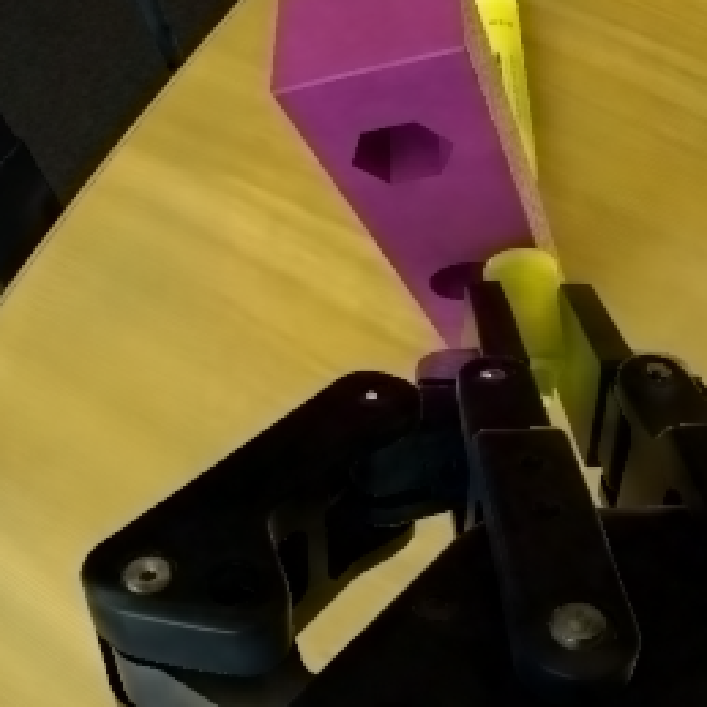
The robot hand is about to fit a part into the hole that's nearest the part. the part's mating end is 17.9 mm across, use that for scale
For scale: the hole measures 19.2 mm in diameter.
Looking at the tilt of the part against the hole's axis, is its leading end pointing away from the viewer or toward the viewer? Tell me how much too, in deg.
Away, 3°

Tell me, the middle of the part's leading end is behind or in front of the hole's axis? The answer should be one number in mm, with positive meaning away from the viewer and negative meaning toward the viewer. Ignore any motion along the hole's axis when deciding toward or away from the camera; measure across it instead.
-7.6

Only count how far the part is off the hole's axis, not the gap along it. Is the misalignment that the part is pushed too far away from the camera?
No

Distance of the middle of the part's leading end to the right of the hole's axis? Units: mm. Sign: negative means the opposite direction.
11.2
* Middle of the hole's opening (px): (470, 282)
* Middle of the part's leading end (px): (519, 267)
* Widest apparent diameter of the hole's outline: 84 px
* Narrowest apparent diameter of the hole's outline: 38 px
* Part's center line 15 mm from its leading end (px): (525, 328)
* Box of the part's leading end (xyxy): [483, 247, 555, 285]
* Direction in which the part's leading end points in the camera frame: [0.01, -0.87, 0.49]
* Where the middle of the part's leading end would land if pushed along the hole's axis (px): (519, 262)
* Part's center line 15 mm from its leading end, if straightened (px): (525, 329)
